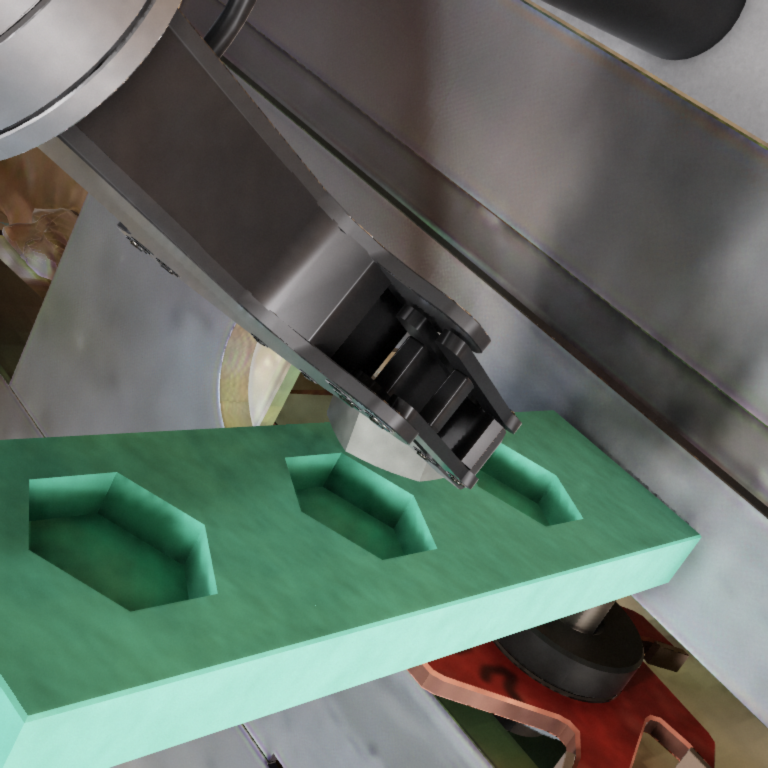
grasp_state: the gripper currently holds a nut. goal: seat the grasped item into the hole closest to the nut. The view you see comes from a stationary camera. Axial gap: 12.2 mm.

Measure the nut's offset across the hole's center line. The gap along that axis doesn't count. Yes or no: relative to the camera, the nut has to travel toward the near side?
Yes
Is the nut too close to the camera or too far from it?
Too far
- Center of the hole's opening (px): (360, 503)
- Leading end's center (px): (395, 444)
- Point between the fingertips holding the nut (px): (419, 415)
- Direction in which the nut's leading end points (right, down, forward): [-0.32, 0.87, 0.37]
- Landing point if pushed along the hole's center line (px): (373, 481)
